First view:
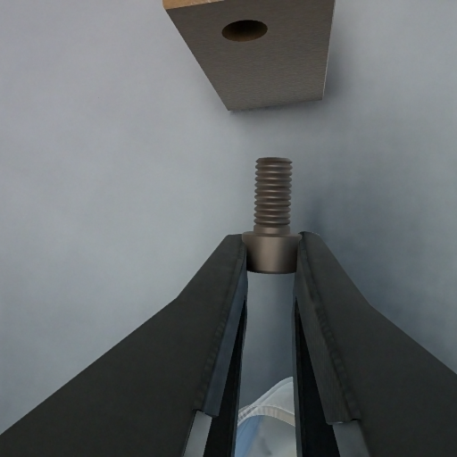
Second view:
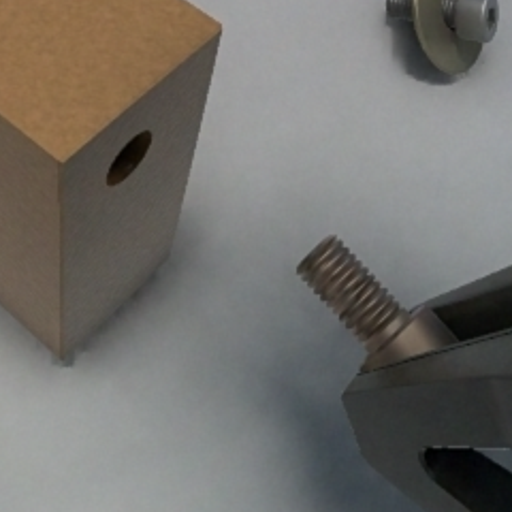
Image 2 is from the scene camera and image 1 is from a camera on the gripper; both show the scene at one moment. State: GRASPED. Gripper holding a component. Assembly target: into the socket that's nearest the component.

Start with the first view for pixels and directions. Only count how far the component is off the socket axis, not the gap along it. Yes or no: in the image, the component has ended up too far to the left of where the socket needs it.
No
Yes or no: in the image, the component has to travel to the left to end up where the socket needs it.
Yes
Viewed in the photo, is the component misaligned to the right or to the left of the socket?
Right
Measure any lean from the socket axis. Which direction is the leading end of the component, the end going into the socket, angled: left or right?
right
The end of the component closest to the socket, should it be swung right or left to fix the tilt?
It should be swung left.
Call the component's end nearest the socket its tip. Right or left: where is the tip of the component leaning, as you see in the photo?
right
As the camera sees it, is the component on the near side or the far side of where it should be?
the near side
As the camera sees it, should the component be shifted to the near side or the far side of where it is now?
the far side
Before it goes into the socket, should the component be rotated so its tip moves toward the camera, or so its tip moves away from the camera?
It should be rotated so its tip moves away from the camera.
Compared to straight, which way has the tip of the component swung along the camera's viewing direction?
Toward the camera
